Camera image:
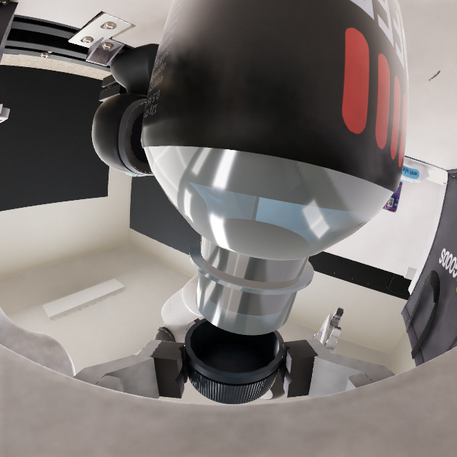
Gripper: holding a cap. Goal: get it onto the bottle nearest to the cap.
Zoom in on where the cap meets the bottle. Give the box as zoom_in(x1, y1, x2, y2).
zoom_in(180, 230, 360, 410)
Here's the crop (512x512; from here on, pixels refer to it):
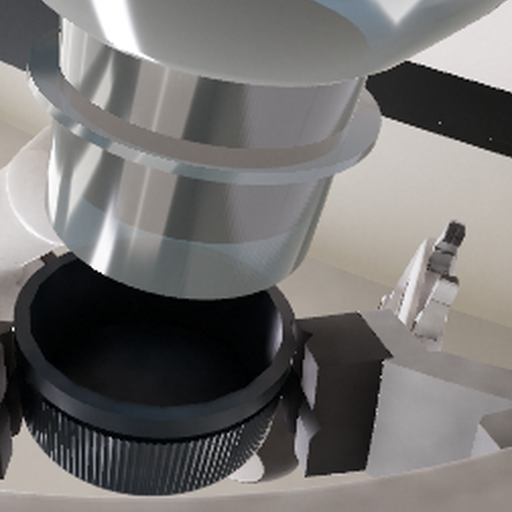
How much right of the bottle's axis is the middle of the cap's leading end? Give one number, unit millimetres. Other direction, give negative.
0.3
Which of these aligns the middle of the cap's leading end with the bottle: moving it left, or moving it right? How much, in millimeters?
Left, 0.3 mm
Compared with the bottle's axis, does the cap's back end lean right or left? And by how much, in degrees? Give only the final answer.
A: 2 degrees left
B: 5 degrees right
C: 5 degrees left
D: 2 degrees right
B
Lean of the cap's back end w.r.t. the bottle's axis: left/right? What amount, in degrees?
Right, 5 degrees
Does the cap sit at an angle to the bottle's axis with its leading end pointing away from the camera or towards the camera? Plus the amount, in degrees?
Away, 3 degrees
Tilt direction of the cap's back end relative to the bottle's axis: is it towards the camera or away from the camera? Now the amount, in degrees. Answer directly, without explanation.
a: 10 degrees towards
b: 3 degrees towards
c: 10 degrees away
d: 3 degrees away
b
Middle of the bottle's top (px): (180, 207)
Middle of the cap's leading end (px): (156, 314)
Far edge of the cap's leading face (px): (175, 239)
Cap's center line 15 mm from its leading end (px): (148, 385)
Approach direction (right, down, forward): [0.15, -0.95, -0.28]
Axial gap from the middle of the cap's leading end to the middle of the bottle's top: 19.2 mm
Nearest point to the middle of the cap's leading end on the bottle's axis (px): (154, 316)
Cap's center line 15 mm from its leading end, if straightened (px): (140, 379)
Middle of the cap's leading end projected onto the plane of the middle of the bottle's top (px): (182, 204)
